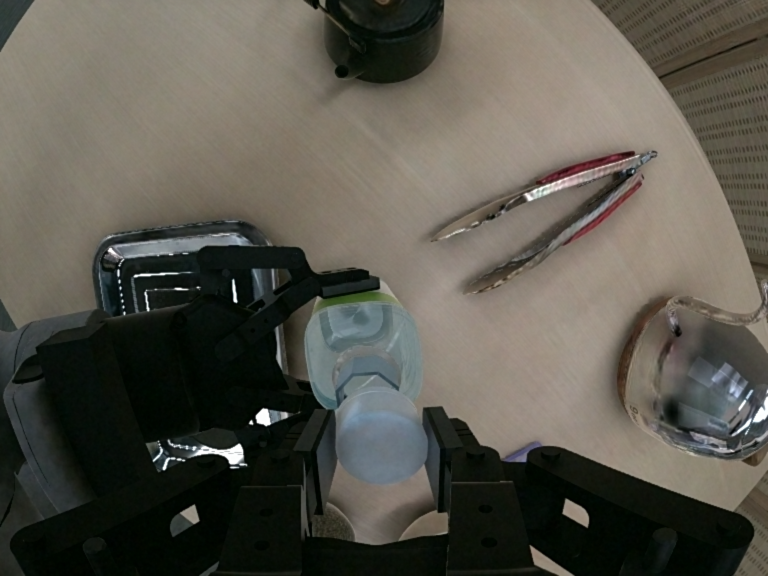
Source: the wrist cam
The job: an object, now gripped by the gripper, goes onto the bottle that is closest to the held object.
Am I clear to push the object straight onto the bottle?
No. Move the object 4 mm left and 4 mm towards the camera. Then push it straight on.
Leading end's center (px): (377, 423)
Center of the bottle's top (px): (367, 400)
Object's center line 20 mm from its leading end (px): (377, 453)
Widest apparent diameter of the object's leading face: 84 px
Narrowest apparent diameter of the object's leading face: 70 px
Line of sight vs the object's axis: 30.9°
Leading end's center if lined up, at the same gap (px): (367, 414)
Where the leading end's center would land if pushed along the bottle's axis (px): (377, 408)
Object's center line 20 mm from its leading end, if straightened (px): (377, 454)
